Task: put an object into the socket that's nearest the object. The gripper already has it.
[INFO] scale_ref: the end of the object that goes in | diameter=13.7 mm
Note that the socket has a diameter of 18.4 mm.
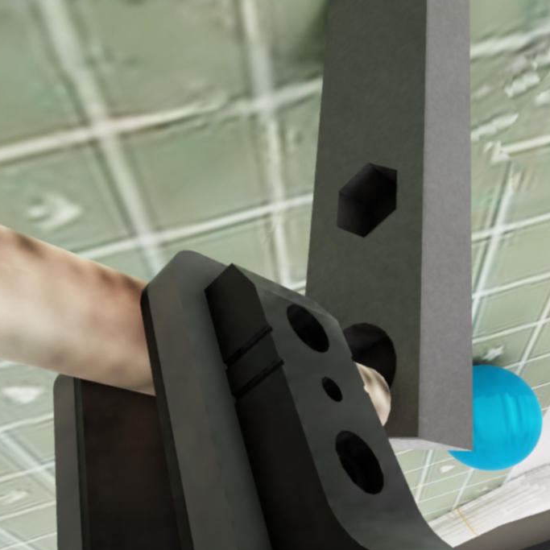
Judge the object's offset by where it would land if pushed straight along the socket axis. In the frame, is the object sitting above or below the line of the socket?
Below
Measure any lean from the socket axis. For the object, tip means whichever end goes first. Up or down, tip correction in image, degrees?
Up 2°
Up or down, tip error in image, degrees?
Down 2°
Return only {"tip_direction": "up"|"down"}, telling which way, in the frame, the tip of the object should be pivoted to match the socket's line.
{"tip_direction": "up"}
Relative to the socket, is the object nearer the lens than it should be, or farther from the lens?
Nearer
